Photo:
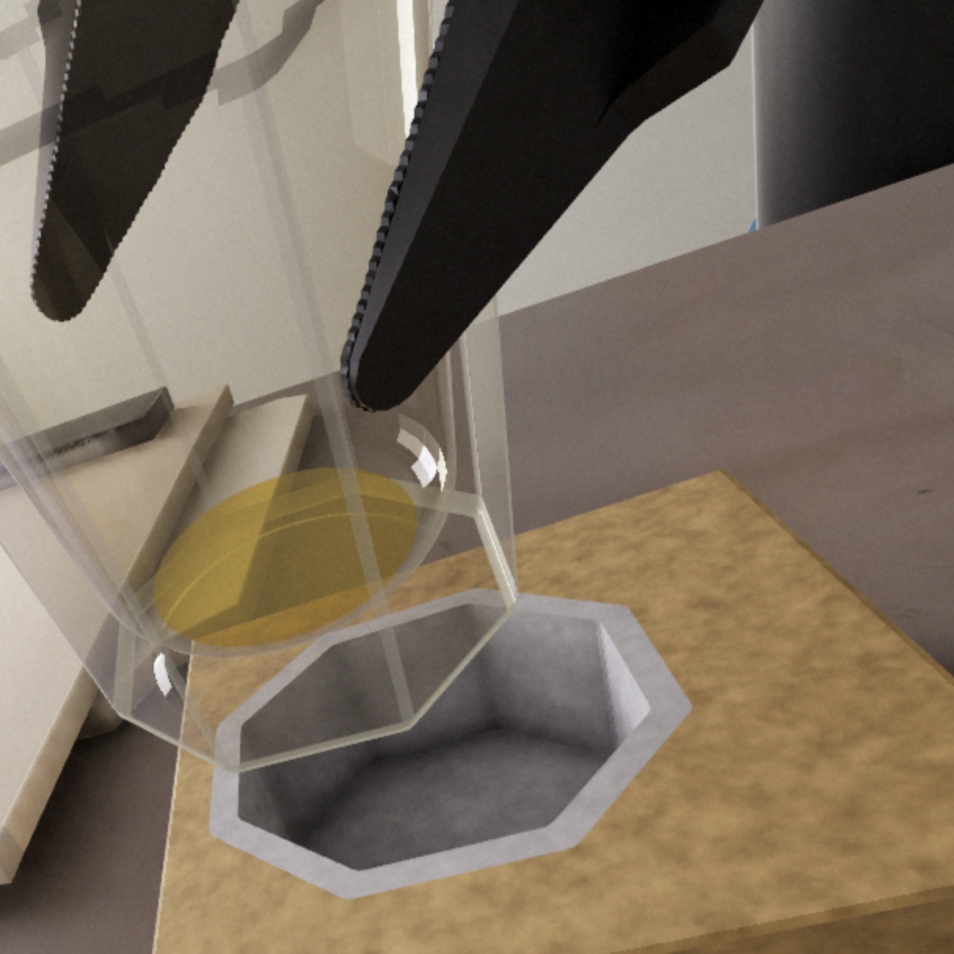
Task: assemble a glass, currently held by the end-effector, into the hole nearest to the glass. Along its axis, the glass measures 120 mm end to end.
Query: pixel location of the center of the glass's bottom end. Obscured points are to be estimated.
(302, 616)

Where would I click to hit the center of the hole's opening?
(421, 718)

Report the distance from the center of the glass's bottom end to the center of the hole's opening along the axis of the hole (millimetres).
23.7

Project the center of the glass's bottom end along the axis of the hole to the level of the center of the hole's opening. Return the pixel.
(346, 735)

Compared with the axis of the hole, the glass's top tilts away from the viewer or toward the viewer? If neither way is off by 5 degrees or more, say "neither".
Toward

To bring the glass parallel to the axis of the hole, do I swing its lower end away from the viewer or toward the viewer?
Toward

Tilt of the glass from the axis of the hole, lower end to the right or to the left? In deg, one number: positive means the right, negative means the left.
-1

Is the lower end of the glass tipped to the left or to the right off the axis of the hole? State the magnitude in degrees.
1 degree left

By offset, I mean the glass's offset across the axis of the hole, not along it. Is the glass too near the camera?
No
